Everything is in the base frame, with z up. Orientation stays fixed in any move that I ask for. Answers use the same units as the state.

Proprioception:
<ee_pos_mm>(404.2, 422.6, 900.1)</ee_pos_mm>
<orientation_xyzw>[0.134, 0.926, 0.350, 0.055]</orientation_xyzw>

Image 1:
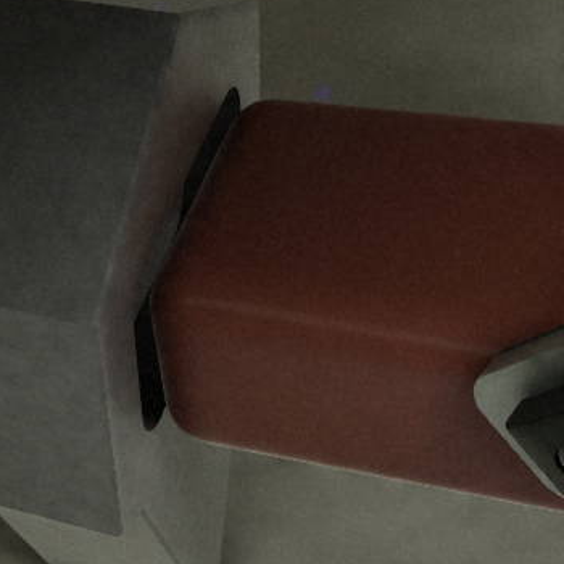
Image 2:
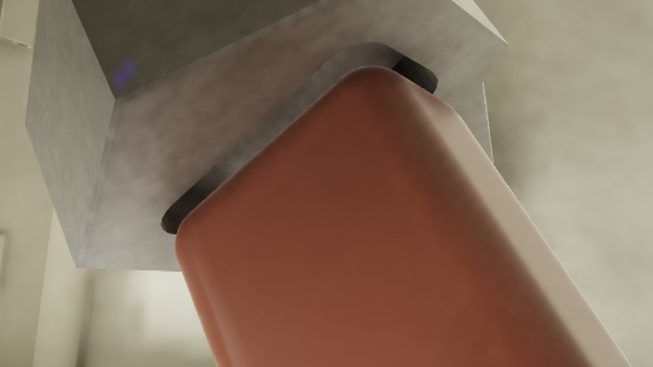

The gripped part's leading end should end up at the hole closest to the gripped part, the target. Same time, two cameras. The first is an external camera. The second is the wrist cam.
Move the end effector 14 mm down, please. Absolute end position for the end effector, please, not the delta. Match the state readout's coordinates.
(404.2, 422.6, 886.1)
